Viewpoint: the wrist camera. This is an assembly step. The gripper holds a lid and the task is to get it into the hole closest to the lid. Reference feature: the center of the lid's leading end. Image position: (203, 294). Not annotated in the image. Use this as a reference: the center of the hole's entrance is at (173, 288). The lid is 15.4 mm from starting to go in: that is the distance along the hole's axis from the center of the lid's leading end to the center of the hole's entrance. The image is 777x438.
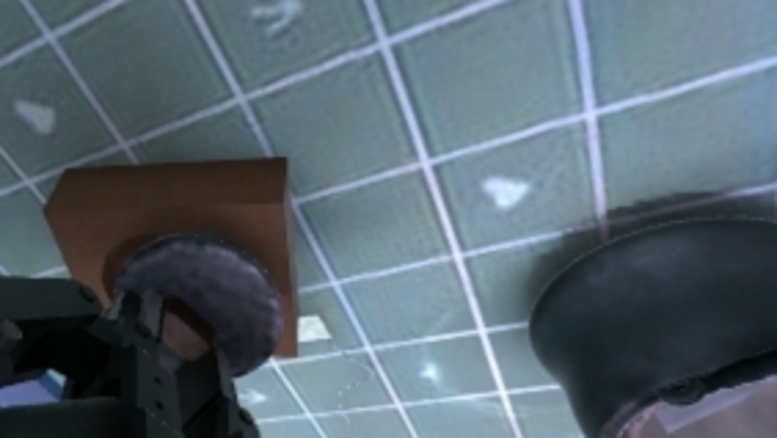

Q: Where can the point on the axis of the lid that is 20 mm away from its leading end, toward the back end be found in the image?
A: (190, 327)
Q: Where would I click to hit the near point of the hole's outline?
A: (184, 235)
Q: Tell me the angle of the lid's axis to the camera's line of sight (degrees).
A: 36.6°
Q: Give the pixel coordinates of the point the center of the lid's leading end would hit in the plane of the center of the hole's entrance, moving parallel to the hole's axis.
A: (209, 264)
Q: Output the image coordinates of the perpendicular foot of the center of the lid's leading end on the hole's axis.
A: (166, 318)
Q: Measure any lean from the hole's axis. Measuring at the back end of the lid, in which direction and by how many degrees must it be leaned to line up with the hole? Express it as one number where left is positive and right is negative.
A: -5.9°
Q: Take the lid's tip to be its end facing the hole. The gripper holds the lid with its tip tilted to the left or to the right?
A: The tip is tilted to the right.
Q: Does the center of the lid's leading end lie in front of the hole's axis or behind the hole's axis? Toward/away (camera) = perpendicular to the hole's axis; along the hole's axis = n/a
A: In front
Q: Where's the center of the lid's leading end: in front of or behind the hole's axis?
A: In front
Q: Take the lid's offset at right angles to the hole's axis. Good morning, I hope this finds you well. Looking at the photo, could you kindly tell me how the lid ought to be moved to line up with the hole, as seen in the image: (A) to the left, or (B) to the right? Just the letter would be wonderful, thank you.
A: A
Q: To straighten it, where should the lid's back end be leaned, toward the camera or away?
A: It should be leaned away from the camera.
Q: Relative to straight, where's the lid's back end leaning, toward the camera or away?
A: It's leaning toward the camera.
